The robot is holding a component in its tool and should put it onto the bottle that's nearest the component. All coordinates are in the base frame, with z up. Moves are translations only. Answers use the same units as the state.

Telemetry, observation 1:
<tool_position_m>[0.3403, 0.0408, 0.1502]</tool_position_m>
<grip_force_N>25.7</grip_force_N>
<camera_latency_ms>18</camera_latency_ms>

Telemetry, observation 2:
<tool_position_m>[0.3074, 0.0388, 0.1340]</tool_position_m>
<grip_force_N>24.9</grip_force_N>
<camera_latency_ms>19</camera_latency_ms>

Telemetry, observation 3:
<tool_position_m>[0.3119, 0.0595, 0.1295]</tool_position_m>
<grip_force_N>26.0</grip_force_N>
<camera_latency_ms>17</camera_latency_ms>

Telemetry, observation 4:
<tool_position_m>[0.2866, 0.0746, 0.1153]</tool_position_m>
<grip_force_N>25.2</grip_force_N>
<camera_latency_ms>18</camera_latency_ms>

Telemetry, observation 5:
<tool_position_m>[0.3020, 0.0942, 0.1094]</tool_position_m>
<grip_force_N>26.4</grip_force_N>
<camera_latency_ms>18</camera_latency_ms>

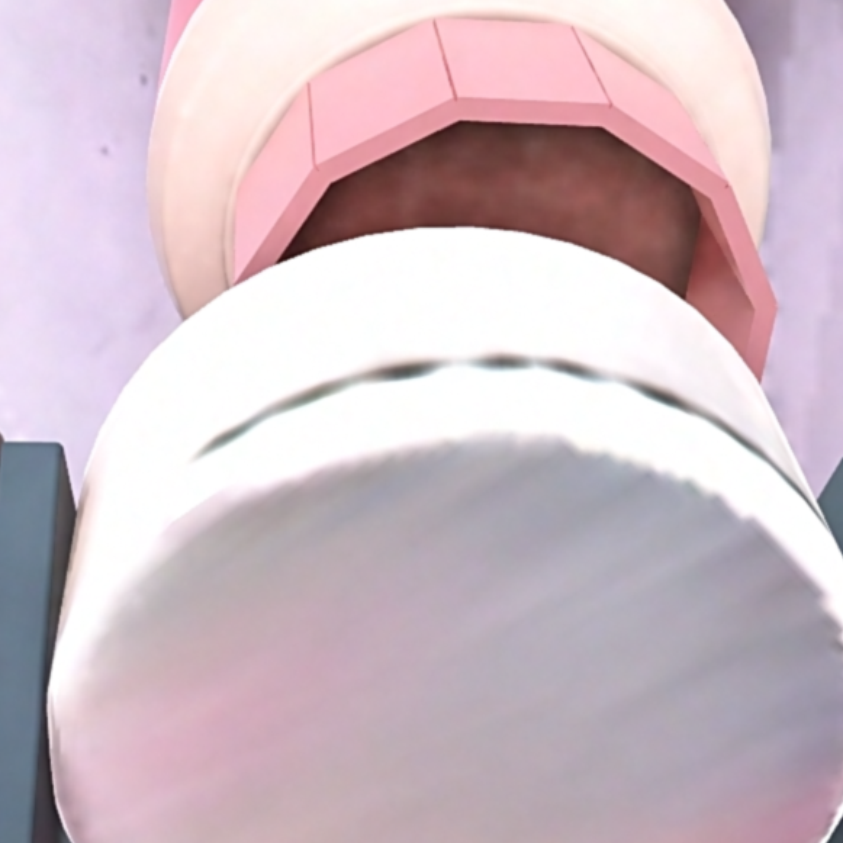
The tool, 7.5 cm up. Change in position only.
[0.0000, 0.0000, 0.0750]
